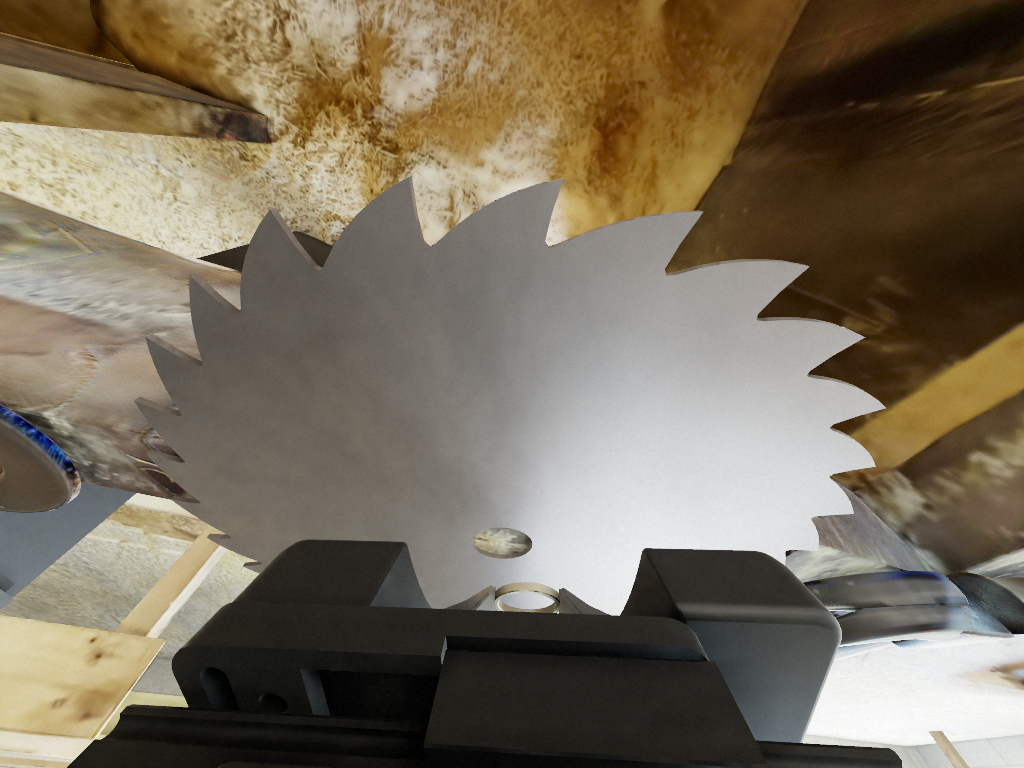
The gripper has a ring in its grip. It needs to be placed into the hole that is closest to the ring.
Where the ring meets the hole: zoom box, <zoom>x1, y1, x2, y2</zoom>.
<zoom>470, 470, 640, 640</zoom>
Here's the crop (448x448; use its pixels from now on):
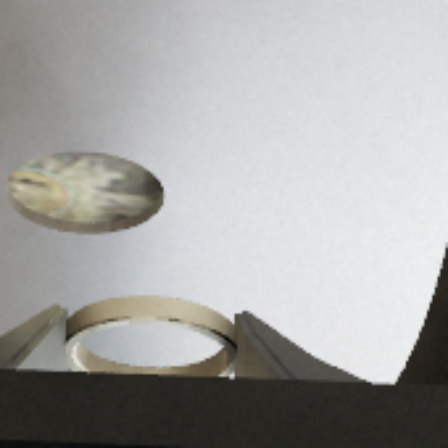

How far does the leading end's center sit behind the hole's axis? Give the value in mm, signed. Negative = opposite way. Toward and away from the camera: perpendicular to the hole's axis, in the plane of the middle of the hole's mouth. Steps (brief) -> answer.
Leading end at (150, 336), hole at (84, 195)
Gap along the axis ≈ 21.5 mm
Pushed straight in, it lands at (149, 208)
Its miss has a component of 11.7 px away from the viewer
Scale that way ≈ 2.64 px/mm
Offset = 11.7 / 2.64 = 4.4 mm
Answer: 4.4

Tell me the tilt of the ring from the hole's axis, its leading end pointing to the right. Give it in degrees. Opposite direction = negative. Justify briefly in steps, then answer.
Leading end at (150, 336)
10 mm back along its center line: (150, 406)
If it were straight, that would be at (151, 406)
The difference has a component of 1.0 px to the left
At about 6.19 px/mm, that's 1.0 / 6.19 = 0.2 mm
Its back end leans asin(0.2 / 10) = 1° that way, so its leading end points to the right
Answer: 1

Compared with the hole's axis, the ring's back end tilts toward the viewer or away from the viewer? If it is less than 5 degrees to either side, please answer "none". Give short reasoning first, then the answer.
If it were straight, the ring would be seen about 70° from end-on
It's seen about 69° from end-on
Its back end leans 70 - 69 = 1° toward the viewer, so its leading end points away from the viewer
Answer: none

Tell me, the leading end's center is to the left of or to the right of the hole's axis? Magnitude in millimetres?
12.4 mm right

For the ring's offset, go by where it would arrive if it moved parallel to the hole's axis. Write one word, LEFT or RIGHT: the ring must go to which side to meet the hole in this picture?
LEFT
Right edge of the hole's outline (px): (165, 197)
